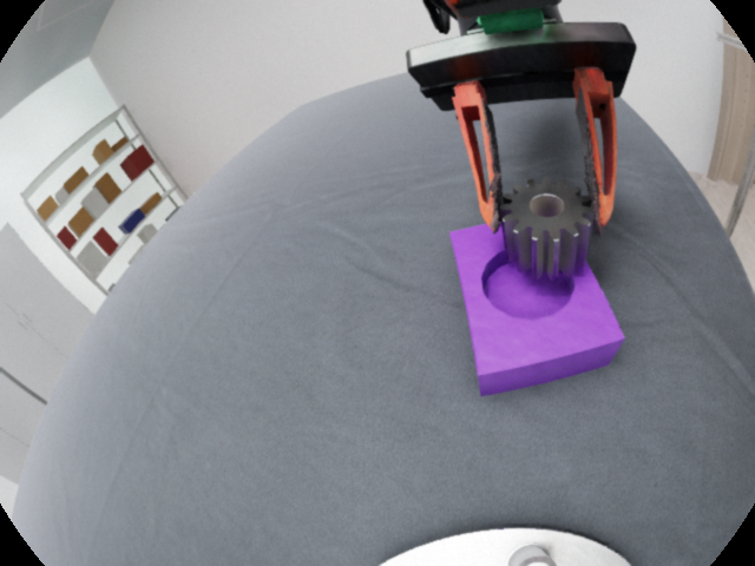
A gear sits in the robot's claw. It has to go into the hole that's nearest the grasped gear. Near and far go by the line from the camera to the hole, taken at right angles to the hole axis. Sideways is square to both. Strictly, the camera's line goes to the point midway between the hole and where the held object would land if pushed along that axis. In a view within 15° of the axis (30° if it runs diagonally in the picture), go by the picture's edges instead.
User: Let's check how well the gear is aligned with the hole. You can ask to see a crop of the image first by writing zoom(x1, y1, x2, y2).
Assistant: zoom(430, 140, 650, 360)
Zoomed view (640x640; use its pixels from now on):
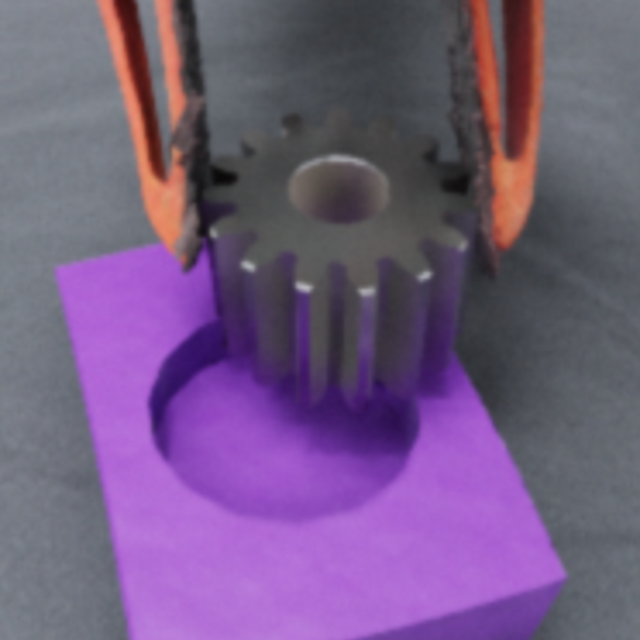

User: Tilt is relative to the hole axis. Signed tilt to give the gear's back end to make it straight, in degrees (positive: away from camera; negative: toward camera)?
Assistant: +3°

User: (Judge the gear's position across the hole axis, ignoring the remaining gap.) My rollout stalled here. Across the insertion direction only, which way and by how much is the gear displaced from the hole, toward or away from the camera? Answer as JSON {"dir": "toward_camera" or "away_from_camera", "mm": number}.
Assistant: {"dir": "away_from_camera", "mm": 14.4}

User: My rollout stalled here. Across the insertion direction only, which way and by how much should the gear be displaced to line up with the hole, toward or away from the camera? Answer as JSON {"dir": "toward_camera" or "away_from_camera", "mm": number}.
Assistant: {"dir": "toward_camera", "mm": 14.4}

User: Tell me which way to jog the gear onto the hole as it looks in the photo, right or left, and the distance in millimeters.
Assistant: Left, 8.5 millimeters

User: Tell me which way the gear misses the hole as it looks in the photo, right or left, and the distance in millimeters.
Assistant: Right, 8.5 millimeters

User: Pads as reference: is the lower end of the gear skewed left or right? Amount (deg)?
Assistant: 0°

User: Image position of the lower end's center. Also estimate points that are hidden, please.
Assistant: (339, 311)

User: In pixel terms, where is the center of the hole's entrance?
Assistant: (284, 403)

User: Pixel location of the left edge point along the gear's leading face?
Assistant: (217, 306)

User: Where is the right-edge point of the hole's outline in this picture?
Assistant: (420, 414)

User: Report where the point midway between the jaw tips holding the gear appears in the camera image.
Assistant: (339, 267)

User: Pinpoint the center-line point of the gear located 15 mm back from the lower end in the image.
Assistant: (340, 243)

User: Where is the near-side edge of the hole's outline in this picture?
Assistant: (270, 521)

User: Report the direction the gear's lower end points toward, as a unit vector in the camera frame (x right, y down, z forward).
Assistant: [0.39, 0.61, 0.69]

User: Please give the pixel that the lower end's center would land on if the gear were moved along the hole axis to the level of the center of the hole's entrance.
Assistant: (337, 343)
